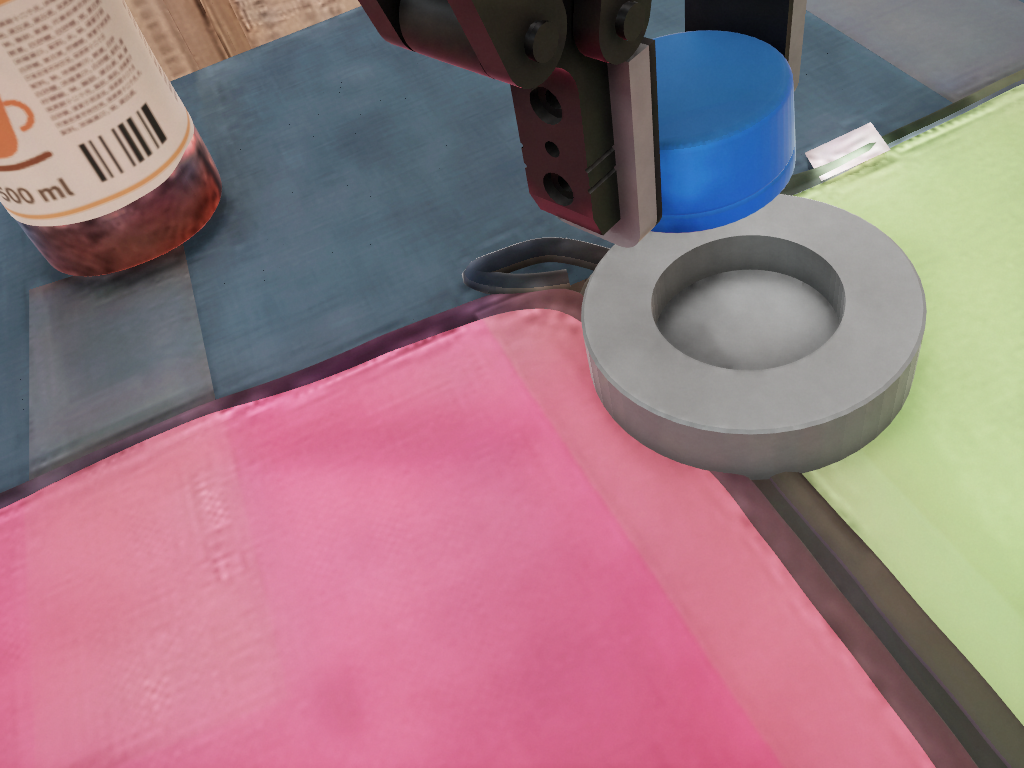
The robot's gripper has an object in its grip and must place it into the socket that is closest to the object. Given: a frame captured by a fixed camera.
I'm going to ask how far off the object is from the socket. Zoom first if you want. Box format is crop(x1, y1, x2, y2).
crop(390, 0, 970, 580)
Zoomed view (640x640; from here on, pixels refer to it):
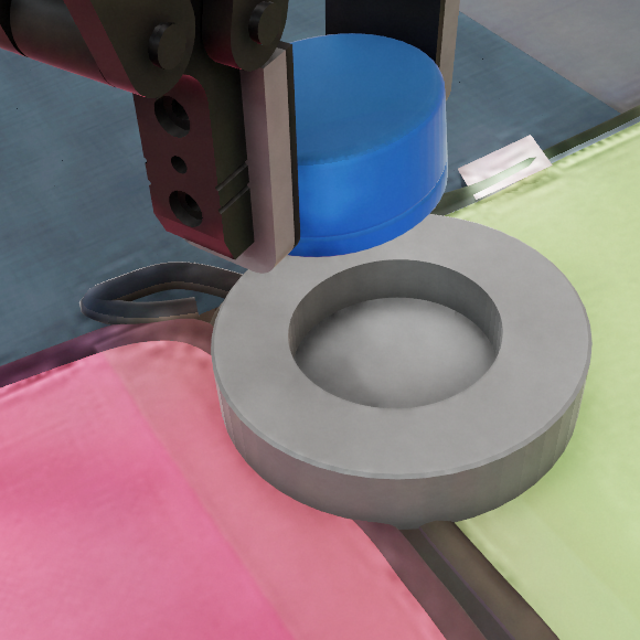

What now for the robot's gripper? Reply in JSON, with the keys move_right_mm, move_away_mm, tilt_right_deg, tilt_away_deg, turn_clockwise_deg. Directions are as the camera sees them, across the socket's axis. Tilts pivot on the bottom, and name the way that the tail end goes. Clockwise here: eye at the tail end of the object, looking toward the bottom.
{"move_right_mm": 11.6, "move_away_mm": 5.3, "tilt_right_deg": 2, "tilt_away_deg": -2, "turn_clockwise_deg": 0}

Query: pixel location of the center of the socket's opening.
(393, 329)

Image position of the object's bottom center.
(328, 188)

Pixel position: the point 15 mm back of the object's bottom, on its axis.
(321, 113)

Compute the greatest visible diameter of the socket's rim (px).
214 px

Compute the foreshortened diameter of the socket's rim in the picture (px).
149 px

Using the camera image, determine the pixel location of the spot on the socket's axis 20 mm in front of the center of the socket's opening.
(393, 256)

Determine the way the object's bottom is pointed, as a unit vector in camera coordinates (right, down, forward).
[0.22, 0.67, 0.71]

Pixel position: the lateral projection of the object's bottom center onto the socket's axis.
(394, 165)

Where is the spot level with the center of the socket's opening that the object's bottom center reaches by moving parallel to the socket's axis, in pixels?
(336, 349)
